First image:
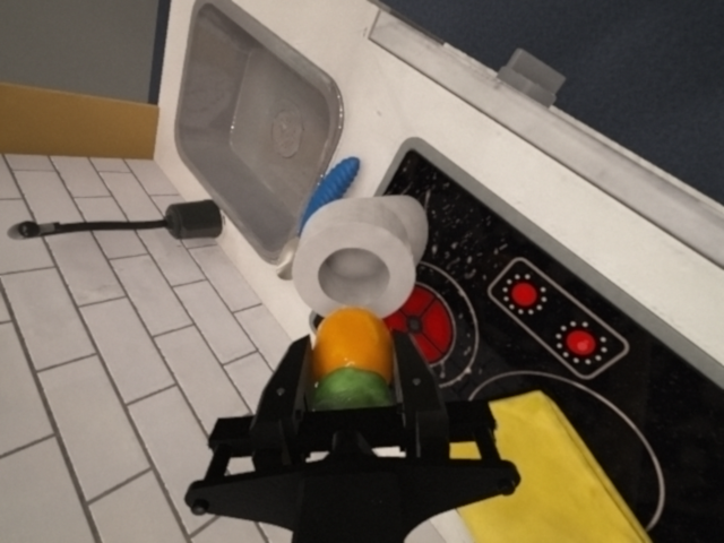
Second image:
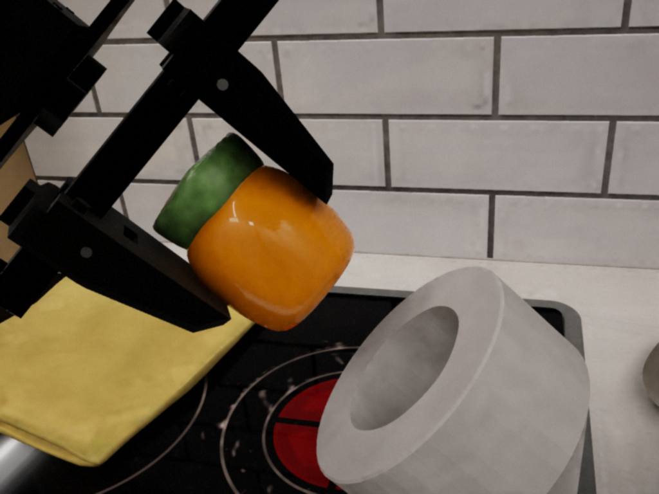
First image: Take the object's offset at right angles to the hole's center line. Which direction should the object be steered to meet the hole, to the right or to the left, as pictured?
It should be steered to the left.
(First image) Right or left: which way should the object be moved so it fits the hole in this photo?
left
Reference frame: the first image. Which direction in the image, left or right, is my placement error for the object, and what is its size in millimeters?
Right, 0.7 mm
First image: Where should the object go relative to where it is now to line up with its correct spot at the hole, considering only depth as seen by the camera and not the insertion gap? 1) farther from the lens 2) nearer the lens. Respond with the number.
2
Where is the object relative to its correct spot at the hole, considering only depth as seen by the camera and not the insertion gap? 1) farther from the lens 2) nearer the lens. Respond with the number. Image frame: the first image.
1
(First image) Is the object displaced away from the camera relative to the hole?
Yes
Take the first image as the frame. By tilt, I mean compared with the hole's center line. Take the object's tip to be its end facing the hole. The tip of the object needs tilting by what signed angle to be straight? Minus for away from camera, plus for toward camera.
-8°
